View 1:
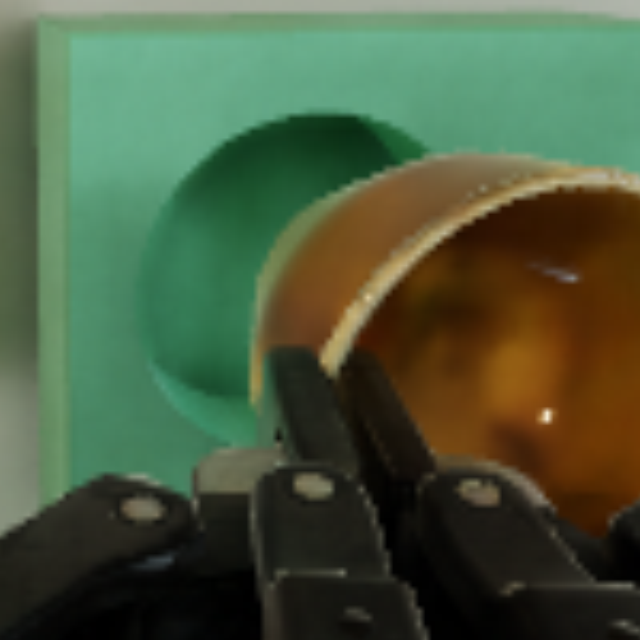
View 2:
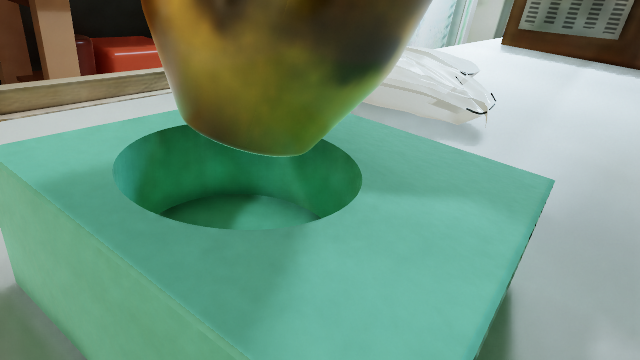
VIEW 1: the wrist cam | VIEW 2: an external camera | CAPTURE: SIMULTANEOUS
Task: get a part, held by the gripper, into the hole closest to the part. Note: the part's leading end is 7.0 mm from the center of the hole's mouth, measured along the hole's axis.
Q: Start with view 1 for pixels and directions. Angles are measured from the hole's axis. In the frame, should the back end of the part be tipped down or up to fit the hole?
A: up
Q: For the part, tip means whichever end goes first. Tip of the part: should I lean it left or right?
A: Right.
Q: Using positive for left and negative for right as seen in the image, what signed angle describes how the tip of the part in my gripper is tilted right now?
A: 11°
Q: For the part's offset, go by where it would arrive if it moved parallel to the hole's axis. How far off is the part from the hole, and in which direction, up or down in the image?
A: 3.6 mm up
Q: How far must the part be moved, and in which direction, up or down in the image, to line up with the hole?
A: 3.6 mm down
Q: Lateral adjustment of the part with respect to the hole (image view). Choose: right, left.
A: Left
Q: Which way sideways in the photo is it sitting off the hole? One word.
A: right
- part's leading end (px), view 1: [344, 282]
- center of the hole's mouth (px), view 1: [310, 290]
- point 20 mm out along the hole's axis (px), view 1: [349, 323]
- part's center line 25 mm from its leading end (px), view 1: [424, 337]
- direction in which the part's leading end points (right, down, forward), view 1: [-0.32, -0.39, 0.86]
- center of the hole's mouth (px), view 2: [245, 161]
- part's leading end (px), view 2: [246, 131]
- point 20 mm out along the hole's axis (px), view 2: [247, 91]
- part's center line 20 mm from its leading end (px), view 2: [265, 62]
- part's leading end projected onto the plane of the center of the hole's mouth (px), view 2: [245, 154]
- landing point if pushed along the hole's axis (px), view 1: [330, 271]
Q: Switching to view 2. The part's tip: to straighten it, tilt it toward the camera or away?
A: Away, by 3°.
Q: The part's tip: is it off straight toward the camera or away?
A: Toward, by 3°.
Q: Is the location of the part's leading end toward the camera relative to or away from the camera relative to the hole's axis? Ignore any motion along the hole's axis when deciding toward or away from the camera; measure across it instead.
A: away
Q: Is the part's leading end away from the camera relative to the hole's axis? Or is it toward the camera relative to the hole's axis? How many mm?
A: 5.2 mm away
